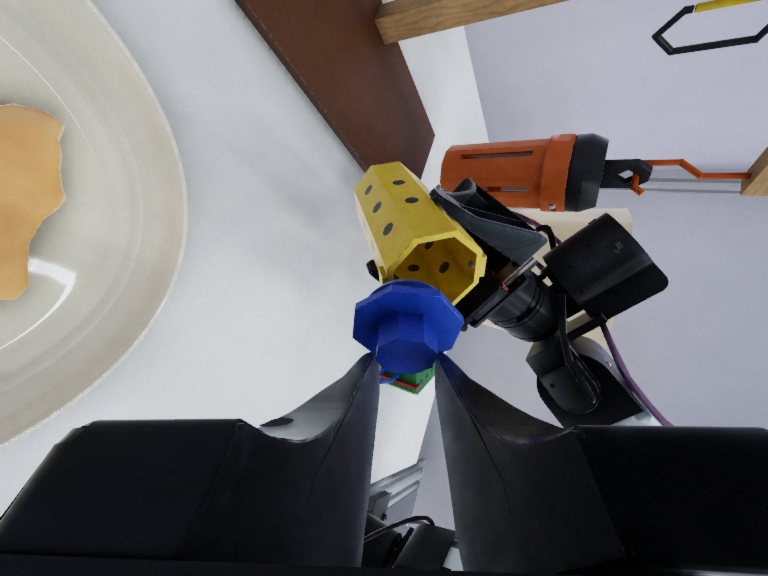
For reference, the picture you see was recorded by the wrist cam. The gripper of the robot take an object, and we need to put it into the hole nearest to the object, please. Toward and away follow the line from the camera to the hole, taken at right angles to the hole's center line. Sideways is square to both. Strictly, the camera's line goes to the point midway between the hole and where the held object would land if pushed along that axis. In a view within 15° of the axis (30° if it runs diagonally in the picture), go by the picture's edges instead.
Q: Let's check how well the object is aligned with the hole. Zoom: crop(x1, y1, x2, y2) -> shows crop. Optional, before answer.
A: crop(320, 170, 570, 420)
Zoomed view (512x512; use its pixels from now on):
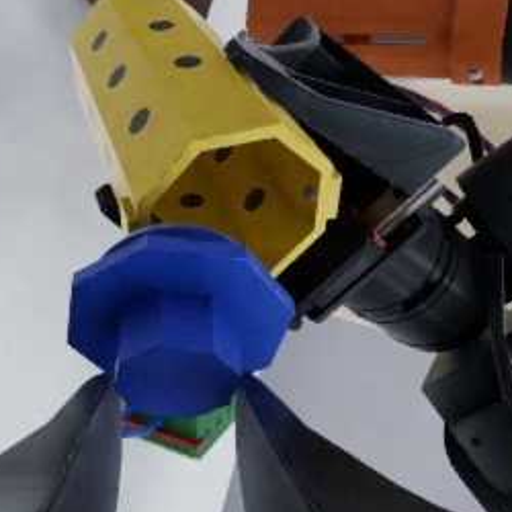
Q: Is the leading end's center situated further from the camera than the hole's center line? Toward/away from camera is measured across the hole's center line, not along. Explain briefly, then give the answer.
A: Leading end at x=176, y=277, hole at x=236, y=219
Gap along the axis ≈ 6.0 mm
Pushed straight in, it lands at x=169, y=261
Its miss has a component of 7.3 px further from the camera
Scale that way ≈ 3.17 px/mm
Offset = 7.3 / 3.17 = 2.3 mm
So: Yes
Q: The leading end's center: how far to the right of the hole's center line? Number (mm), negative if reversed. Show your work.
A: Leading end at x=176, y=277, hole at x=236, y=219
Gap along the axis ≈ 6.0 mm
Pushed straight in, it lands at x=169, y=261
Its miss has a component of 78.5 px to the left
Scale that way ≈ 4.31 px/mm
Offset = 78.5 / 4.31 = 18.2 mm
So: -18.2
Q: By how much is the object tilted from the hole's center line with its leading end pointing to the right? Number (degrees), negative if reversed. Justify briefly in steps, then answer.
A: Leading end at x=176, y=277
20 mm back along its center line: x=176, y=348
If it were straight, that would be at x=202, y=340
The difference has a component of 27.3 px to the left
At about 4.83 px/mm, that's 27.3 / 4.83 = 5.7 mm
Its back end leans asin(5.7 / 20) = 17° that way, so its leading end points to the right
So: 17
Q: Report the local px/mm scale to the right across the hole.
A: 4.4
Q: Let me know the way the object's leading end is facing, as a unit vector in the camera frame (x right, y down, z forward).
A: [0.05, -0.69, 0.72]
